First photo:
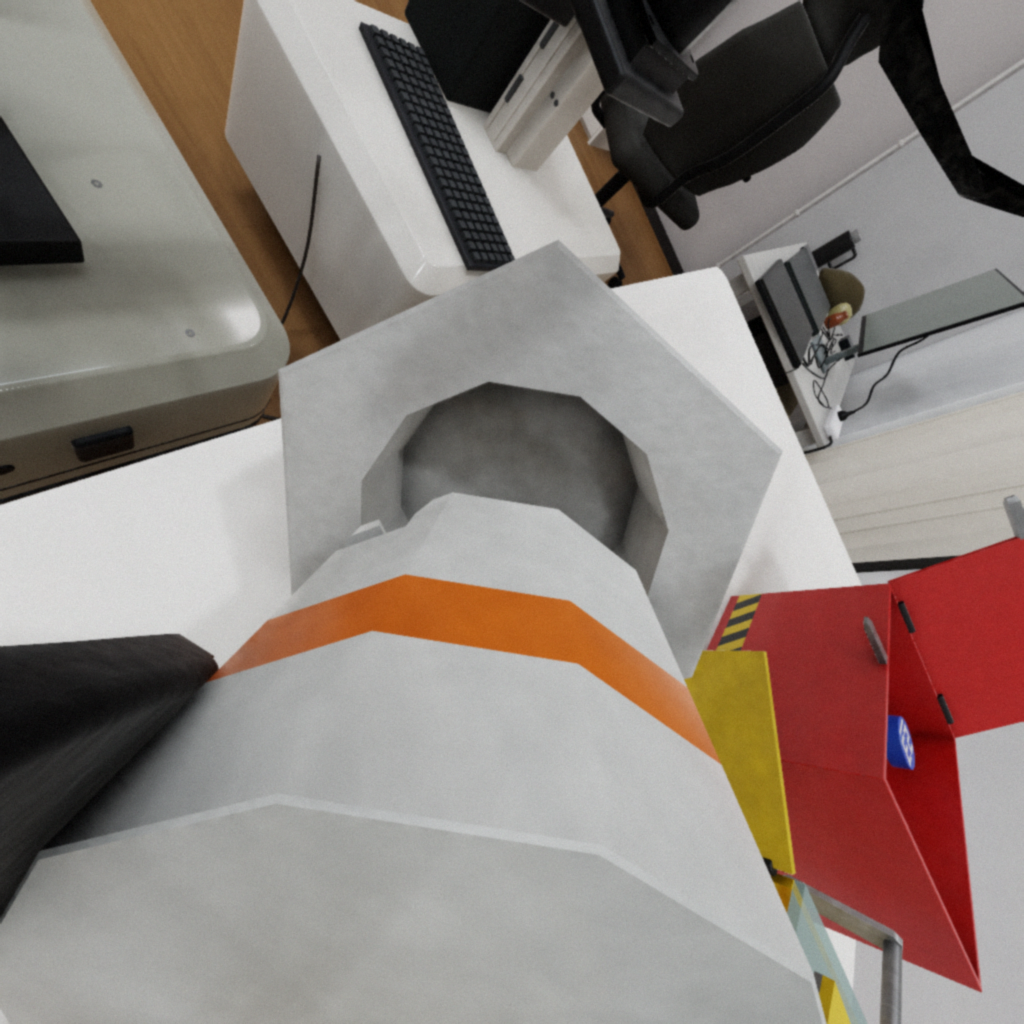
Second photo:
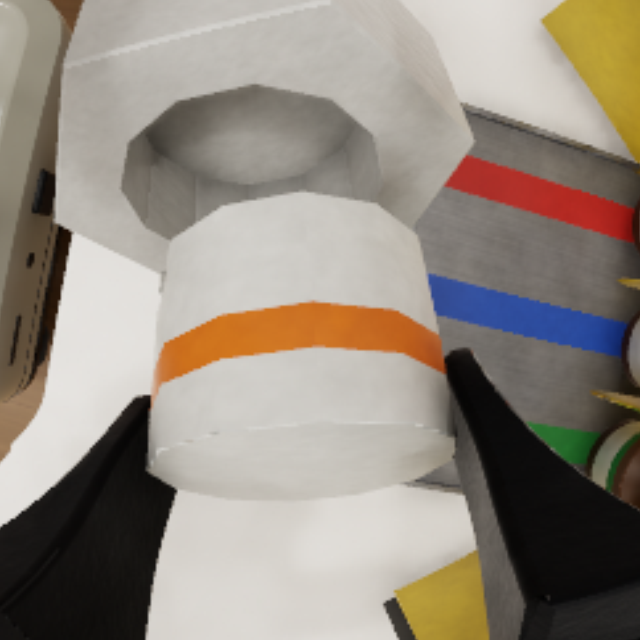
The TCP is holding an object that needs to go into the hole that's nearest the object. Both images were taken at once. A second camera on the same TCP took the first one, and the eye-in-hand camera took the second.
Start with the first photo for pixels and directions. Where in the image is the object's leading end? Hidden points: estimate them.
(481, 657)

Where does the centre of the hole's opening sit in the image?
(508, 542)

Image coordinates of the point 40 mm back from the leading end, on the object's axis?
(429, 944)

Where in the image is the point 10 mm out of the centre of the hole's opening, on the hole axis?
(505, 565)

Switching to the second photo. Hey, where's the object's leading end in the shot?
(292, 276)

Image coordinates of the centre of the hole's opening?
(252, 186)

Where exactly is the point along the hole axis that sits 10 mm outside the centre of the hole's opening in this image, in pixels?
(254, 218)

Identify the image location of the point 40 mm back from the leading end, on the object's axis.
(302, 434)

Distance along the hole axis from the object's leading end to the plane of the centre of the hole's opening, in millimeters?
19.1 mm

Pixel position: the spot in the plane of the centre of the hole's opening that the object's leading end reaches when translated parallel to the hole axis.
(287, 214)

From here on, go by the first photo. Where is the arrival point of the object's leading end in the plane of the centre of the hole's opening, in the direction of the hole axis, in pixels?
(492, 598)

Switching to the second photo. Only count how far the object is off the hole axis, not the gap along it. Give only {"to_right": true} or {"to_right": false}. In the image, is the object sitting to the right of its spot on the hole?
{"to_right": true}

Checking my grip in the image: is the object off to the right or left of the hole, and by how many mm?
Right, 8.2 mm

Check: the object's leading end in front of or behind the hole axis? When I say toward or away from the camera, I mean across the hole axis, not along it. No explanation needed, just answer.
Behind
